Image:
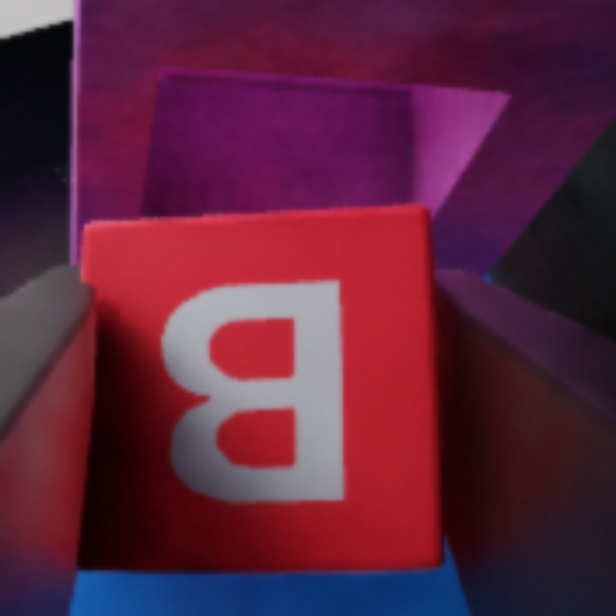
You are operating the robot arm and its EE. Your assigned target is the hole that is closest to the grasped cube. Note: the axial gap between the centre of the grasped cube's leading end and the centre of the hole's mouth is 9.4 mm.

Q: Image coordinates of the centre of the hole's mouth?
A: (308, 163)

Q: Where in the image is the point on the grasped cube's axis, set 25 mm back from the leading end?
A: (276, 521)

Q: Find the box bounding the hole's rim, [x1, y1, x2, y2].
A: [139, 66, 512, 237]

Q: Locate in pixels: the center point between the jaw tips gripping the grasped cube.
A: (239, 323)

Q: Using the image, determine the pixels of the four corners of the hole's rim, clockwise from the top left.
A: (159, 66), (512, 93), (420, 237), (139, 221)

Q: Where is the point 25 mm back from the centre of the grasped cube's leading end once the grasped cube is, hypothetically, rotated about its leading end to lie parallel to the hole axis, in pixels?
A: (275, 517)

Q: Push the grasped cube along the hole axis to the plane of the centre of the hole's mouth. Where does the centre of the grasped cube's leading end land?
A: (273, 171)

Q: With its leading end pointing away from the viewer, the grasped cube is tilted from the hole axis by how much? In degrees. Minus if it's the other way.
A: -7

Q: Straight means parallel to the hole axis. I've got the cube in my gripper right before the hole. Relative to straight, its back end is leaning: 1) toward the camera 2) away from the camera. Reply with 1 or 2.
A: 2

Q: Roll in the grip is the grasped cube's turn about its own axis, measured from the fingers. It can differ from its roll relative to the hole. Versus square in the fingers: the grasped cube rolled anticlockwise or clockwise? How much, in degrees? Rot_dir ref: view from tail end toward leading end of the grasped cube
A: Anticlockwise, 13°

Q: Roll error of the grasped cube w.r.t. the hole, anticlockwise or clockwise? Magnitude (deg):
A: Anticlockwise, 16°

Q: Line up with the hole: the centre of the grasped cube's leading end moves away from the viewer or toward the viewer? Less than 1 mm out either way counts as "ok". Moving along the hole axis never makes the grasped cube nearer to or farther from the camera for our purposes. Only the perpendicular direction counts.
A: Toward

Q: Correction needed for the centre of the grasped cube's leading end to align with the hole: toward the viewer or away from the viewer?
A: Toward

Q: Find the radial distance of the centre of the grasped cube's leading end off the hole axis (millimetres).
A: 3.8 mm
